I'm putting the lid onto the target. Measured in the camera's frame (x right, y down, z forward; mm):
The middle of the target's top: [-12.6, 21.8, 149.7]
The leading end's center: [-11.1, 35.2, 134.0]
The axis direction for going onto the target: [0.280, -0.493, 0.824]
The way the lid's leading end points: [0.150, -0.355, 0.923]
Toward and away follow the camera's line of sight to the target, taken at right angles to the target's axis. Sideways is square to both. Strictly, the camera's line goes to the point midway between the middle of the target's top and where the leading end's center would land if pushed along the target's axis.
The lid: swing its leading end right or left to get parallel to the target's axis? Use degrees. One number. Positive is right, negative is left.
3

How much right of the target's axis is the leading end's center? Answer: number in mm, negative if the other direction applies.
8

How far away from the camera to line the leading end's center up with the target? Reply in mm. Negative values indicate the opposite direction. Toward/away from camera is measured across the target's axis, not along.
0

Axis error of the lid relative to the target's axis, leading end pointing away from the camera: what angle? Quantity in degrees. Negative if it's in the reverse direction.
12
